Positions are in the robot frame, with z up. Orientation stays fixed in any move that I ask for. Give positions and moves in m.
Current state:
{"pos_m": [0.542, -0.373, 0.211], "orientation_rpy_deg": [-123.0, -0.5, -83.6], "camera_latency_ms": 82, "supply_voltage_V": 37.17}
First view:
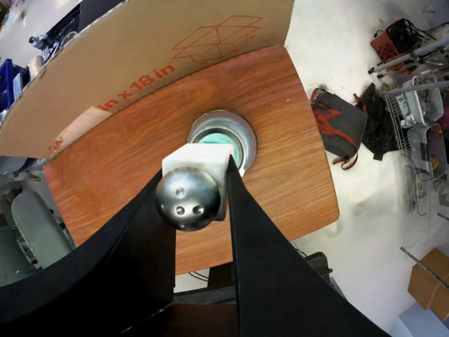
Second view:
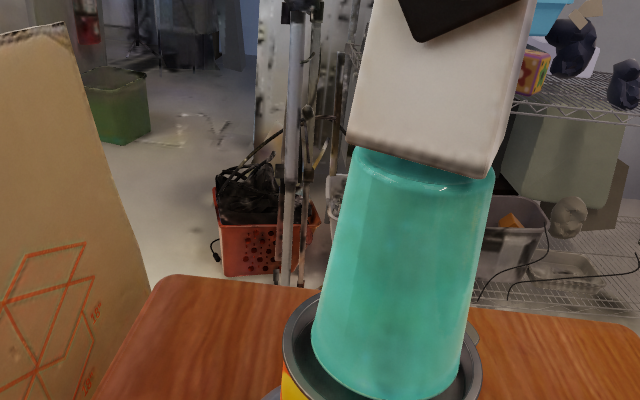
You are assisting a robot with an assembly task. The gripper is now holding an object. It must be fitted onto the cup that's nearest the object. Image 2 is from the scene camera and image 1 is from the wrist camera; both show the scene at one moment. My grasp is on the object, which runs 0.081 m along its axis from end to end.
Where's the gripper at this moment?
[0.542, -0.373, 0.211]
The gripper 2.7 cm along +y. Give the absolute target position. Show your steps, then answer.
Now at [0.542, -0.373, 0.211]
Move by [0.000, 0.027, 0.000]
x: 0.542 + 0.000 = 0.542
y: -0.373 + 0.027 = -0.346
z: 0.211 + 0.000 = 0.211
Answer: [0.542, -0.346, 0.211]
